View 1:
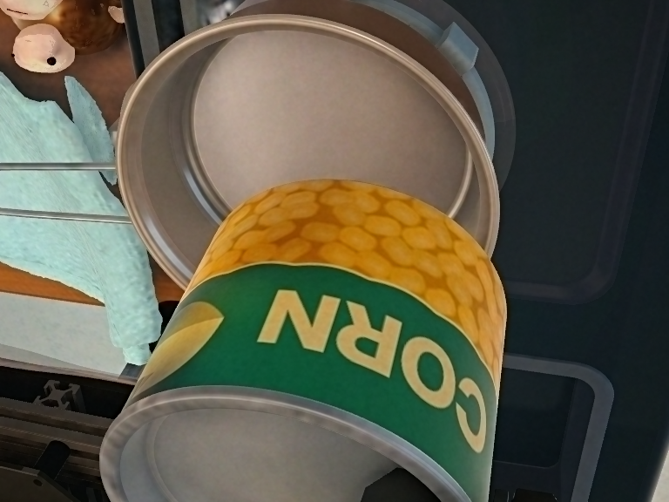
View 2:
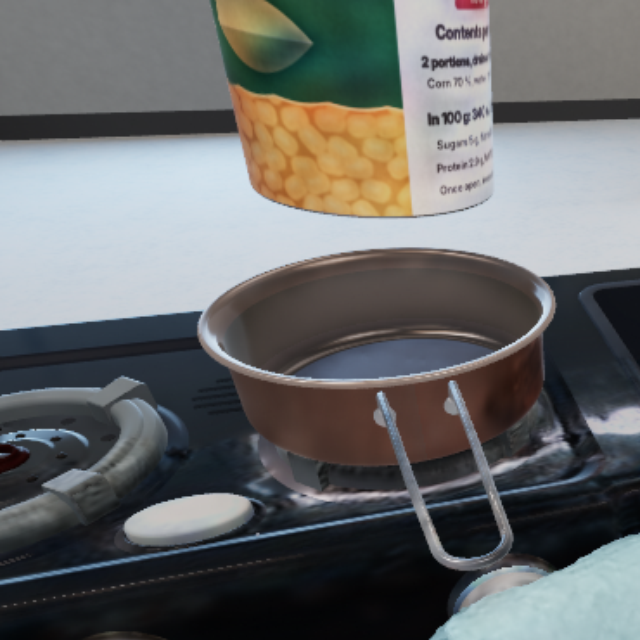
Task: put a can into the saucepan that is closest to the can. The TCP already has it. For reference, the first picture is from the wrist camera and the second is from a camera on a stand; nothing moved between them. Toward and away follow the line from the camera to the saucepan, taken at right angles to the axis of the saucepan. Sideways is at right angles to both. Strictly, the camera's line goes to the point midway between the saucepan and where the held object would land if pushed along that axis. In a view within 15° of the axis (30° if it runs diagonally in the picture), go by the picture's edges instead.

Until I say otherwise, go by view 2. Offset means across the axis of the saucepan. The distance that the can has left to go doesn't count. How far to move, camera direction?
19.3 mm toward the camera.
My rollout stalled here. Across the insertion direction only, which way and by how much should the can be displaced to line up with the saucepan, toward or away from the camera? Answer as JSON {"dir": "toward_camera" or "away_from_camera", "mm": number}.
{"dir": "toward_camera", "mm": 19.3}
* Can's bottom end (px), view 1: (353, 300)
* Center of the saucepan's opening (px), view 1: (300, 207)
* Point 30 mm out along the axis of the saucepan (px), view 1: (265, 281)
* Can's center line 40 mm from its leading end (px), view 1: (307, 451)
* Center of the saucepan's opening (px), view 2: (388, 304)
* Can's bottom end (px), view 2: (378, 184)
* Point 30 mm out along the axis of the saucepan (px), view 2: (366, 197)
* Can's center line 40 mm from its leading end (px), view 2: (359, 20)
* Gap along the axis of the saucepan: 28.2 mm
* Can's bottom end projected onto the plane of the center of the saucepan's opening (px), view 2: (396, 279)
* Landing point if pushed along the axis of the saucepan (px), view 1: (377, 227)
